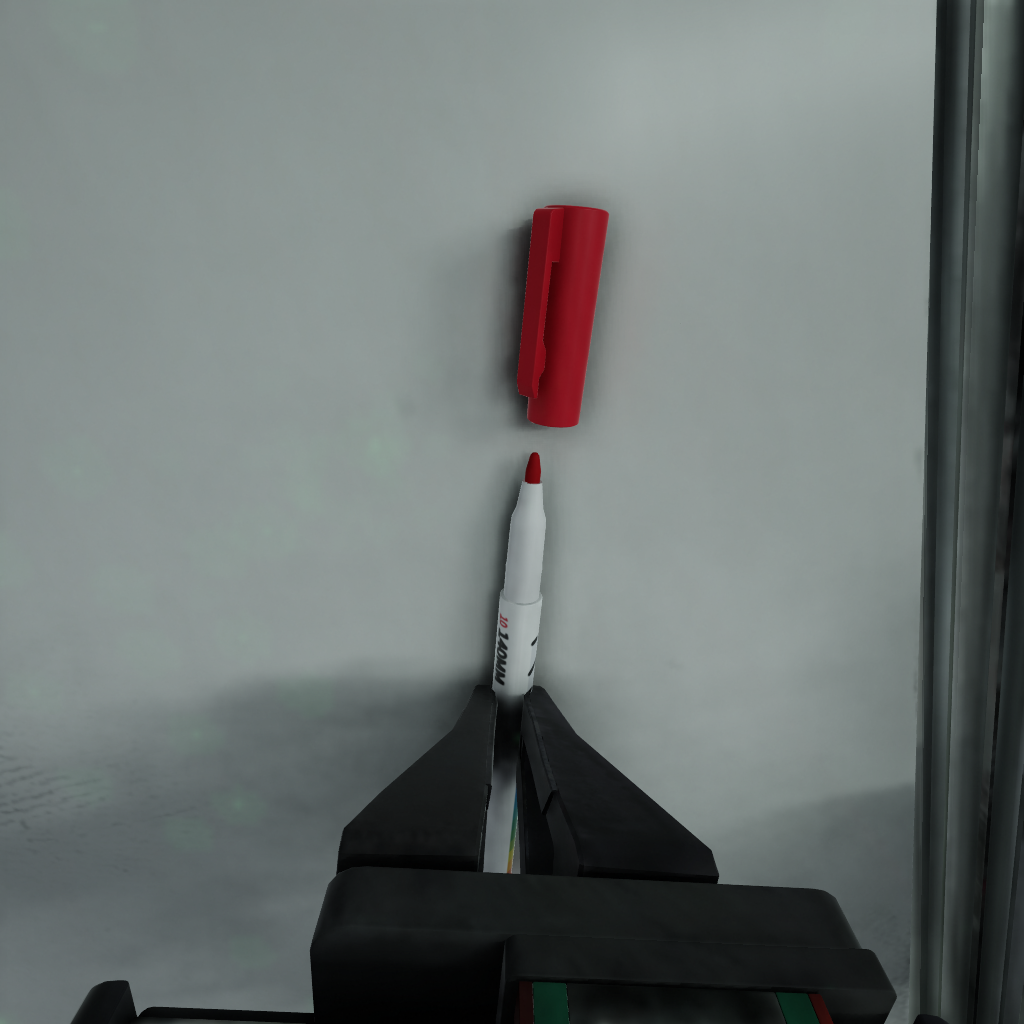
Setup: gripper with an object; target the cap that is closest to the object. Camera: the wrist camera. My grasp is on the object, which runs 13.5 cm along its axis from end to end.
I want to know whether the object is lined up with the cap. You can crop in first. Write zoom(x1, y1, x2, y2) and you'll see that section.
zoom(450, 370, 660, 580)
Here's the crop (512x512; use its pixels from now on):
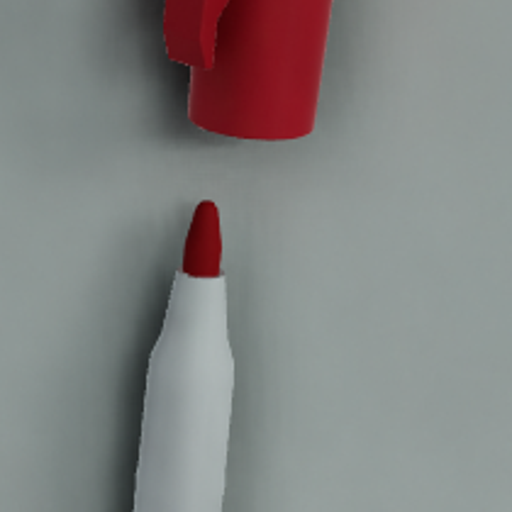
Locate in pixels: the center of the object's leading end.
(207, 200)
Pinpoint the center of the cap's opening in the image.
(250, 124)
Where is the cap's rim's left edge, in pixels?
(195, 118)
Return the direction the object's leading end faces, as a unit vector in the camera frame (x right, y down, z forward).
[0.08, -0.93, -0.37]
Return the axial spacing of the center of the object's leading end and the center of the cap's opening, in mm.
7.6 mm
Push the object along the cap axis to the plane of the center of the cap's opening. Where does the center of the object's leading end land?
(216, 116)
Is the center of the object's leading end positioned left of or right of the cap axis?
left
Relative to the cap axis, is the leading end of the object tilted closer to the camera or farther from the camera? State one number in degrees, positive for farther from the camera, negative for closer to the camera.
1
